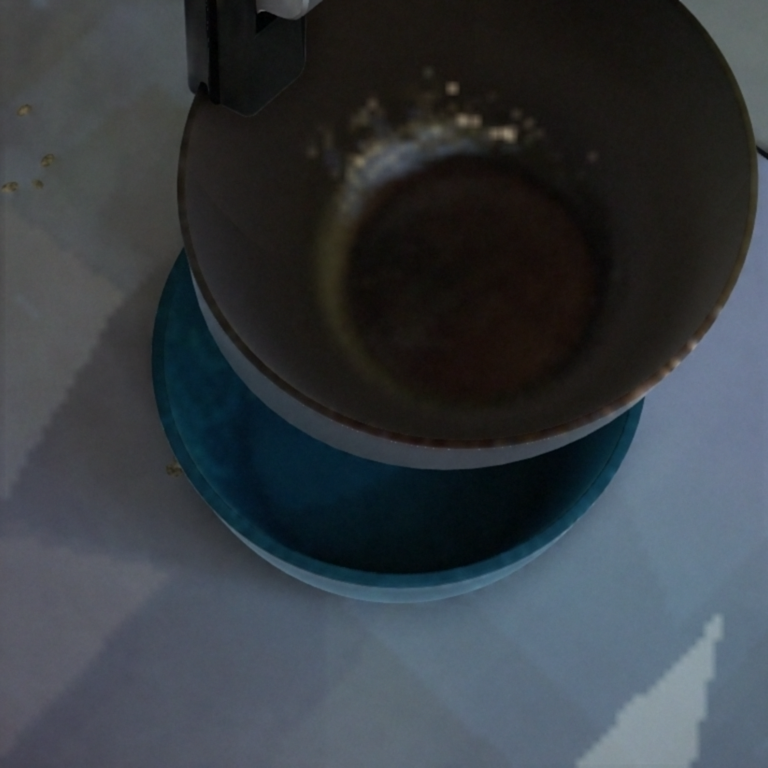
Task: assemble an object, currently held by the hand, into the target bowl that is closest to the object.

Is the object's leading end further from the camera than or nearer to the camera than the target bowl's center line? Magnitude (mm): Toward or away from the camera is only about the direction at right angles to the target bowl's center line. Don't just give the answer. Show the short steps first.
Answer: Bottom at [468, 283], target bowl at [399, 346]
Gap along the axis ≈ 15.0 mm
Pushed straight in, it lands at [466, 310]
Its miss has a component of 40.1 px further from the camera
Scale that way ≈ 3.83 px/mm
Offset = 40.1 / 3.83 = 10.5 mm
So: 10.5 mm further
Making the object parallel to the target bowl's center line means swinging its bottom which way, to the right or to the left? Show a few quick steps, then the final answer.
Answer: Bottom at [468, 283]
50 mm back along its center line: [465, 191]
If it were straight, that would be at [479, 176]
The difference has a component of 12.9 px to the left
At about 4.88 px/mm, that's 12.9 / 4.88 = 2.6 mm
Its tail end leans asin(2.6 / 50) = 3° that way, so its bottom points to the right
So: left
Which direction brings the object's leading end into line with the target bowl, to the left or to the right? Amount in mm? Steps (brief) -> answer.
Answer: Bottom at [468, 283], target bowl at [399, 346]
Gap along the axis ≈ 15.0 mm
Pushed straight in, it lands at [466, 310]
Its miss has a component of 63.9 px to the right
Scale that way ≈ 4.2 px/mm
Offset = 63.9 / 4.2 = 15.2 mm
So: 15.2 mm left
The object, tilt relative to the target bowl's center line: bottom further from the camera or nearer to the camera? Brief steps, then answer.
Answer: If it were straight, the object would be seen about 26° from end-on
It's seen about 22° from end-on
Its tail end leans 26 - 22 = 4° nearer to the camera, so its bottom points further from the camera
So: further
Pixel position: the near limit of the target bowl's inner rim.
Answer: [384, 574]
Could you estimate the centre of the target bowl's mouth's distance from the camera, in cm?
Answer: 42.1 cm
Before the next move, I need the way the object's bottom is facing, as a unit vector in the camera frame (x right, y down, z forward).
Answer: [0.06, 0.32, 0.95]
